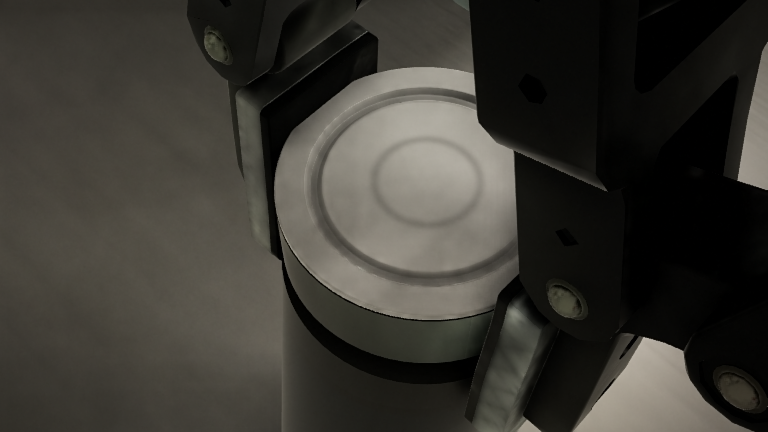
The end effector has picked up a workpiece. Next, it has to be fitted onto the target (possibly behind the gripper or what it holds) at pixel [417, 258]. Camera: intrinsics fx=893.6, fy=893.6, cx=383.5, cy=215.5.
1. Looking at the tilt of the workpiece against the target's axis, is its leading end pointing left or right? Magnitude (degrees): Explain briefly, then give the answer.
Leading end at [423, 233]
10 mm back along its center line: [426, 192]
If it were straight, that would be at [433, 193]
The difference has a component of 6.8 px left
At about 7.5 px/mm, that's 6.8 / 7.5 = 0.9 mm
Its upper end leans asin(0.9 / 10) = 5° that way, so its leading end points right
Answer: right, 5 degrees
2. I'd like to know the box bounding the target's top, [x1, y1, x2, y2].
[283, 152, 548, 382]
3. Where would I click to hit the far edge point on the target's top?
[442, 154]
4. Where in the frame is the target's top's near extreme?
[386, 381]
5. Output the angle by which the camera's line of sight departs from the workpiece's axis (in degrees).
33 degrees
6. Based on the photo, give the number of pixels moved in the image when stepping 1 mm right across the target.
6.7
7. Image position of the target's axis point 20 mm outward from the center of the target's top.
[436, 179]
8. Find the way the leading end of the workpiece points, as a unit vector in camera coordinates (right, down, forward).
[0.00, 0.55, 0.83]
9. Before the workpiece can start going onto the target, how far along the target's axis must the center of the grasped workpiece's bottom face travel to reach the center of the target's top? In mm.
6.7 mm
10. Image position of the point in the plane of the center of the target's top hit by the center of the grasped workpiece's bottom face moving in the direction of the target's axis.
[417, 257]
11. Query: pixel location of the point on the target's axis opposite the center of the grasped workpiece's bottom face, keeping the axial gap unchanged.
[423, 234]
